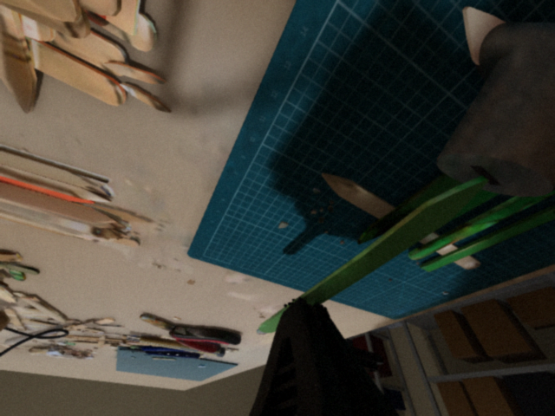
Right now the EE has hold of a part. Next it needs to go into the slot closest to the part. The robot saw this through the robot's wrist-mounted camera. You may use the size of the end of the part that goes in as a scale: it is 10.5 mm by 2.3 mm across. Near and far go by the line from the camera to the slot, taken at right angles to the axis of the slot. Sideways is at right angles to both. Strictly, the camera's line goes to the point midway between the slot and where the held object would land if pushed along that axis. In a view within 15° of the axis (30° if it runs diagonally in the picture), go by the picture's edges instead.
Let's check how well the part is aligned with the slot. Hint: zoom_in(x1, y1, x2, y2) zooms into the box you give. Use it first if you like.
zoom_in(350, 140, 540, 330)
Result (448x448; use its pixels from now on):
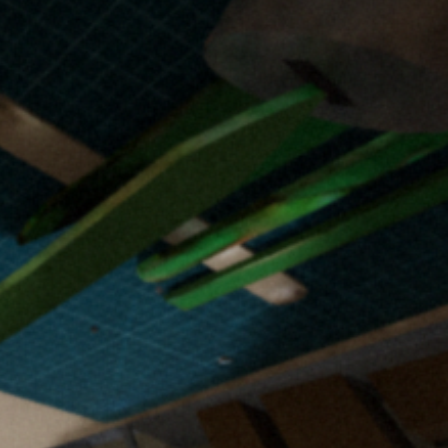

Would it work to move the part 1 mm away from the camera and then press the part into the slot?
No. Swing the part's back end 22° right and 15° towards the camera, pivoting on its leading end. Turn it 3° clockwise, as seen from its back end. Then make that move, and push it straight in.
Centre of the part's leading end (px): (319, 88)
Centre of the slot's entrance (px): (319, 83)
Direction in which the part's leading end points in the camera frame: [0.54, -0.66, -0.53]

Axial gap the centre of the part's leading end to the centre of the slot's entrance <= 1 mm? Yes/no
Yes
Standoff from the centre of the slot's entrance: 1 mm
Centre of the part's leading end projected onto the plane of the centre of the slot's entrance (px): (323, 82)
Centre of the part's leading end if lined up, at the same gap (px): (315, 89)
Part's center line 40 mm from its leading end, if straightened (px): (126, 375)
